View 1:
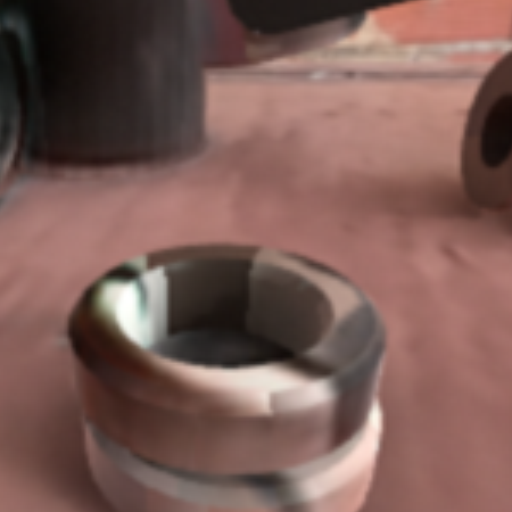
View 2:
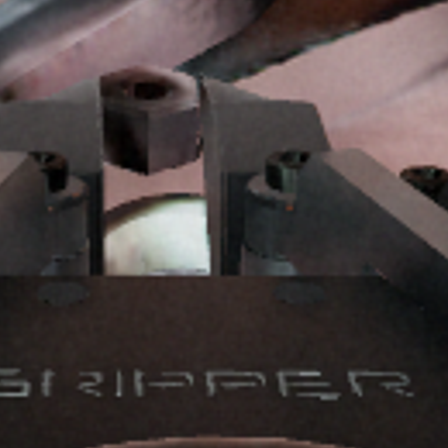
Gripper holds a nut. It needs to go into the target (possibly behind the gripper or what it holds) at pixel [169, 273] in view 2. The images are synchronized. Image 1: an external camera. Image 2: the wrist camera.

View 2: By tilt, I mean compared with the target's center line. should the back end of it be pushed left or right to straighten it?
left

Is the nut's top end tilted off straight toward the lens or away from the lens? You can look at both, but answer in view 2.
Away from the lens, 11 degrees.

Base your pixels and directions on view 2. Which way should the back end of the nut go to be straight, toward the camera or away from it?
Toward the camera, by 11°.

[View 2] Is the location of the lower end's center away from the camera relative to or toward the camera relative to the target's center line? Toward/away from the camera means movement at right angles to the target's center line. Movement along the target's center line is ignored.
toward

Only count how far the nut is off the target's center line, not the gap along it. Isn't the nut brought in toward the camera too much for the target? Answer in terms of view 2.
Yes
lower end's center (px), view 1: [281, 50]
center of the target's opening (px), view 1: [221, 306]
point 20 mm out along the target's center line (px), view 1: [229, 142]
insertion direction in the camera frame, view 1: [0.06, 0.83, 0.56]
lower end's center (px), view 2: [146, 150]
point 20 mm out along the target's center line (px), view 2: [154, 175]
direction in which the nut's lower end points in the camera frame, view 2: [0.01, 0.93, 0.36]
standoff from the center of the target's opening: 28.9 mm
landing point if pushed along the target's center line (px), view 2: [168, 296]
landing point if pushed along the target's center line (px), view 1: [260, 307]

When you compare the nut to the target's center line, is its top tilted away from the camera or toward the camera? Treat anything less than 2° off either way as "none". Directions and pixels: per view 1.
away

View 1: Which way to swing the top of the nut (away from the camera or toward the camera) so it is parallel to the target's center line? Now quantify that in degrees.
toward, 6°
